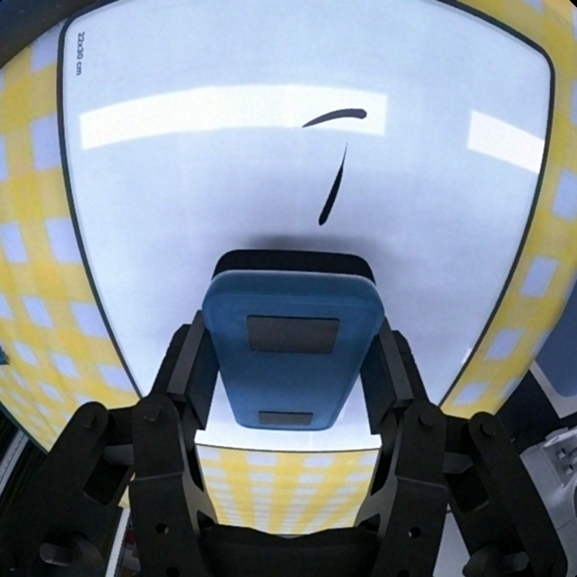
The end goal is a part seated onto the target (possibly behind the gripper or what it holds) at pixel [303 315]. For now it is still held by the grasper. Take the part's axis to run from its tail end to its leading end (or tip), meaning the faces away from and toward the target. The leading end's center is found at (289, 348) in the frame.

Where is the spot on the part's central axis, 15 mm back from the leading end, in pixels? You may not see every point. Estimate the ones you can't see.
(288, 375)

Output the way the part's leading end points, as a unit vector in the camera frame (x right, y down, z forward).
[0.03, -0.68, 0.73]

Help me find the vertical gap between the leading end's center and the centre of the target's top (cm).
1.13 cm

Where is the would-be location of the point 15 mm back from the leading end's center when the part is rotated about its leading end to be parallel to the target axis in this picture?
(288, 372)

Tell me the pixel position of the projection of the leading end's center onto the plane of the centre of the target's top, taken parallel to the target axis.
(289, 332)

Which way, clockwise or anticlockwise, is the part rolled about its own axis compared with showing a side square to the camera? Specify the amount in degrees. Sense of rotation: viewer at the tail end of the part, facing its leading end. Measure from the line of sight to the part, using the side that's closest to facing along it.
Clockwise, 1°

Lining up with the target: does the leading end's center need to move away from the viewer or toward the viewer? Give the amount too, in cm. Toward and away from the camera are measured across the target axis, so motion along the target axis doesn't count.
Toward, 1.08 cm

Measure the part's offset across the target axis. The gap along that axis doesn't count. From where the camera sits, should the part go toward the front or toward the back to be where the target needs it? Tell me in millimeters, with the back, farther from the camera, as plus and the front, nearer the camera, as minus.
-10.8 mm

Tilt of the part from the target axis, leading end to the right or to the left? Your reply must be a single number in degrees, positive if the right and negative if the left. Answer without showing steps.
1

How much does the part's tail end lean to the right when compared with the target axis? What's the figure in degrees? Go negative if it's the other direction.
-1

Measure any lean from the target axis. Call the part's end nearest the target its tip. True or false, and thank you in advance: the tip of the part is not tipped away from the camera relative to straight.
True

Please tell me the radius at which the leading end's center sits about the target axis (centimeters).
1.30 cm
